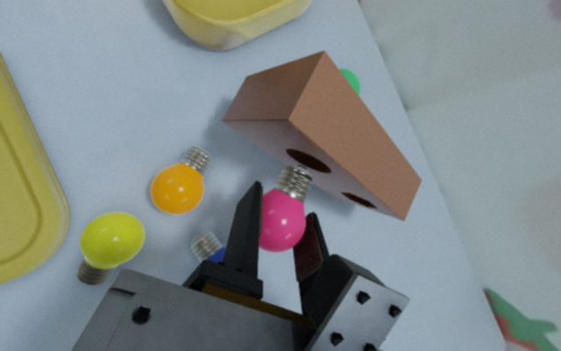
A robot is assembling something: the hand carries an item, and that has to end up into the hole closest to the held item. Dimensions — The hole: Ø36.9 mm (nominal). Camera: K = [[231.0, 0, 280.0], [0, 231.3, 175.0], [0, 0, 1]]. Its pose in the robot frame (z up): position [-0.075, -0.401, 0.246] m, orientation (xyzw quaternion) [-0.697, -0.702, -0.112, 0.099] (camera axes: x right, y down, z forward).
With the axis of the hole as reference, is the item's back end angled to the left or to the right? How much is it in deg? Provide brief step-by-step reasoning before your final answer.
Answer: Leading end at (302, 165)
50 mm back along its center line: (273, 226)
If it were straight, that would be at (272, 226)
The difference has a component of 0.9 px to the right
At about 1.38 px/mm, that's 0.9 / 1.38 = 0.7 mm
Its back end leans asin(0.7 / 50) = 1° that way, so its leading end points to the left
Answer: right, 1°
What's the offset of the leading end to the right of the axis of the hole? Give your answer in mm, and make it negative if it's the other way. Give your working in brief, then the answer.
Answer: Leading end at (302, 165), hole at (308, 161)
Gap along the axis ≈ 4.2 mm
Pushed straight in, it lands at (305, 161)
Its miss has a component of 2.9 px to the left
Scale that way ≈ 1.34 px/mm
Offset = 2.9 / 1.34 = 2.2 mm
Answer: -2.2
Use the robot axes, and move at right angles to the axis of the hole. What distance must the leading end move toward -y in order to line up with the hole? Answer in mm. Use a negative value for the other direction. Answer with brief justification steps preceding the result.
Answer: Move to the right ≈ 2.2 mm, along [0.44, 0.83, 0.34]
Move further from the camera ≈ -3.1 mm, along [0.16, 0.30, -0.94]
y: 2.2 × 0.83 + -3.1 × 0.3 = 0.9 mm
Answer: -0.9
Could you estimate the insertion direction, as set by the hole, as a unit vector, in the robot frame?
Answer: [-0.89, 0.46, 0.00]
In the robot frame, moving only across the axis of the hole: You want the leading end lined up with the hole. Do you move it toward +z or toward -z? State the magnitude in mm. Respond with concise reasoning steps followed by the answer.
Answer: Move to the right ≈ 2.2 mm, along [0.44, 0.83, 0.34]
Move further from the camera ≈ -3.1 mm, along [0.16, 0.30, -0.94]
z: 2.2 × 0.34 + -3.1 × -0.94 = 3.7 mm
Answer: +z, 3.7 mm
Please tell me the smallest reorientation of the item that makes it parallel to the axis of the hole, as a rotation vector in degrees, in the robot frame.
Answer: [0, -1, -1]
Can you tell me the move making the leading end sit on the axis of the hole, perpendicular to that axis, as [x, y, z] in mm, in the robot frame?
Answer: [0.4, 0.8, 3.7]
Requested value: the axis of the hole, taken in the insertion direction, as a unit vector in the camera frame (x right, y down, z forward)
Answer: [0.45, -0.88, 0.12]
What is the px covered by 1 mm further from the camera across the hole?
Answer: 0.3
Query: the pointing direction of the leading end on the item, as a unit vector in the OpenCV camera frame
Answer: [0.44, -0.89, 0.11]
